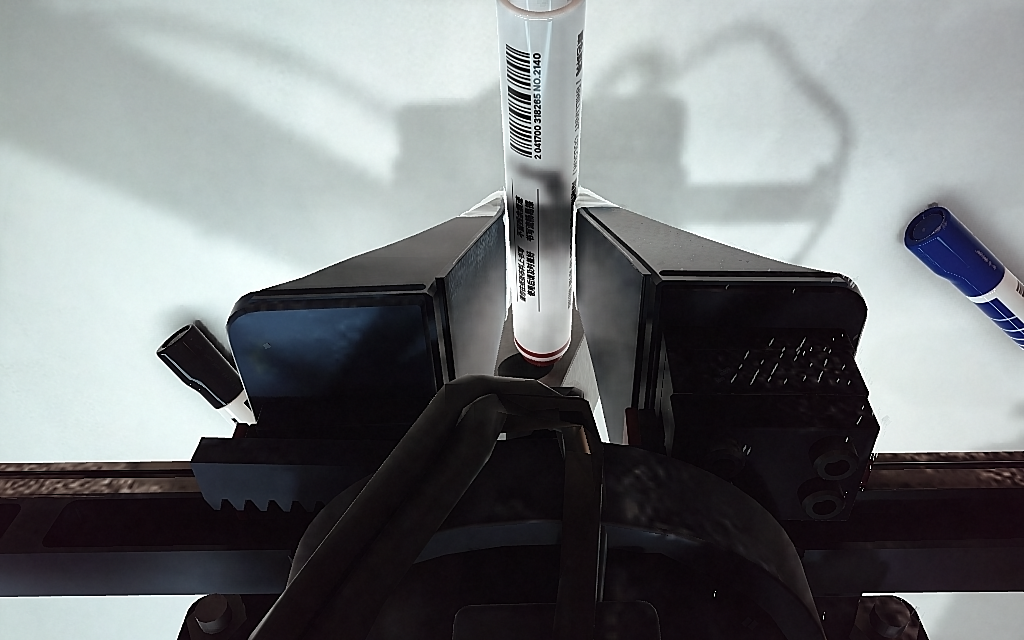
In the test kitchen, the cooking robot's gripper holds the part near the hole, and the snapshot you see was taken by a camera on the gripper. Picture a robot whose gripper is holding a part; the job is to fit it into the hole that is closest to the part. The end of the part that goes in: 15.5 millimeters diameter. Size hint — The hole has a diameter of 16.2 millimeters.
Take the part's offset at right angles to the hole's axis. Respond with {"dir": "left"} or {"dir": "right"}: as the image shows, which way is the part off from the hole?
{"dir": "right"}
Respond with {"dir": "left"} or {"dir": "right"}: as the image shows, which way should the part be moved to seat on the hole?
{"dir": "left"}
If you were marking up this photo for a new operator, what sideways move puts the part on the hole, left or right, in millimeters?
Left, 5.5 mm
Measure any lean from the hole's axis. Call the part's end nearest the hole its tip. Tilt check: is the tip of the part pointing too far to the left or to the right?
left
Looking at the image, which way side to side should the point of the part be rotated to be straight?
Right
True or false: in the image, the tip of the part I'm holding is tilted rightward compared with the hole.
False
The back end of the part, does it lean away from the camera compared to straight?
No
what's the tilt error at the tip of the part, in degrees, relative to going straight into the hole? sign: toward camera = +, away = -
-29°
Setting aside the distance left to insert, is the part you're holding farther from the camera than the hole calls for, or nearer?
Farther
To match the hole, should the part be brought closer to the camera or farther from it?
Closer
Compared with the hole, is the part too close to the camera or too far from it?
Too far
